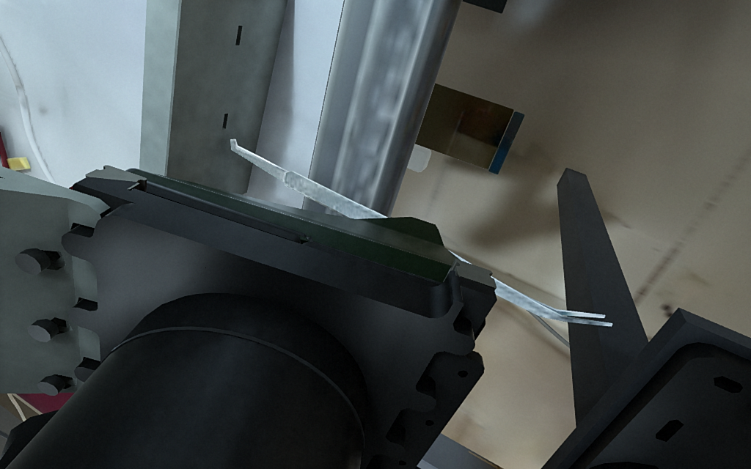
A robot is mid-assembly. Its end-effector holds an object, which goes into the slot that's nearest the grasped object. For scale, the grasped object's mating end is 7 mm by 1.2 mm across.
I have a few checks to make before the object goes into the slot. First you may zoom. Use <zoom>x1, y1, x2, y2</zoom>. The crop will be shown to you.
<zoom>210, 90, 310, 190</zoom>
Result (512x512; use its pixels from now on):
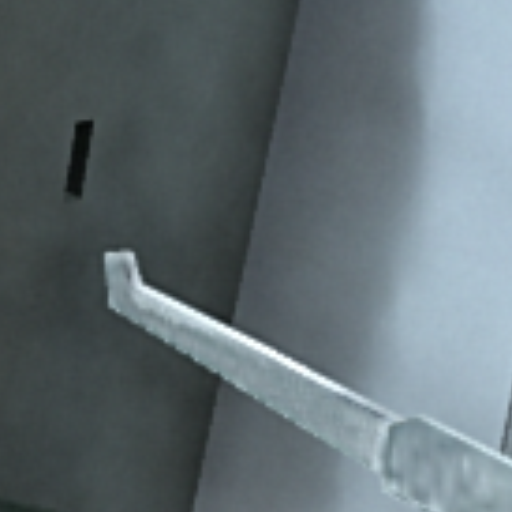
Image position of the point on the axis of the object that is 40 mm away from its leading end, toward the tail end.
[434, 445]
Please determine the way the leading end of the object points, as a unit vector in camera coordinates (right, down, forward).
[-0.87, -0.46, 0.17]
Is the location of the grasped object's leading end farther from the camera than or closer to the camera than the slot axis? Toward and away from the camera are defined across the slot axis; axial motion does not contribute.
farther
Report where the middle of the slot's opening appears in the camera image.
[78, 161]
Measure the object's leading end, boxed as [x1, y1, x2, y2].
[96, 244, 113, 300]
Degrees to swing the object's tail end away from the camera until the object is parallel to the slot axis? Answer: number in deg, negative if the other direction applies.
-1
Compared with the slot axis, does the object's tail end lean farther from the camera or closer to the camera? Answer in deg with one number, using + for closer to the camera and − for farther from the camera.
-1
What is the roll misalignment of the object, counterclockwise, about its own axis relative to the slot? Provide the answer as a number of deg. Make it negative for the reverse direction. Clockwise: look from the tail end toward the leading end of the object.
0
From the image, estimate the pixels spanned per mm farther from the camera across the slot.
6.8
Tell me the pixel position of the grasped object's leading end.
[105, 272]
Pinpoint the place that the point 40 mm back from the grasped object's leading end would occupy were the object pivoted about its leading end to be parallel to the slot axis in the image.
[426, 456]
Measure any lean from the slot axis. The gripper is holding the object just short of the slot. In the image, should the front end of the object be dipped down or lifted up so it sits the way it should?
up
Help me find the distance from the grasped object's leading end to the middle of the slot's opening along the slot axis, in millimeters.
2.3 mm
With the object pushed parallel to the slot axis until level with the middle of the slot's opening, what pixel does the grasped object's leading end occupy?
[87, 262]
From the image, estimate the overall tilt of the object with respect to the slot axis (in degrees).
2°
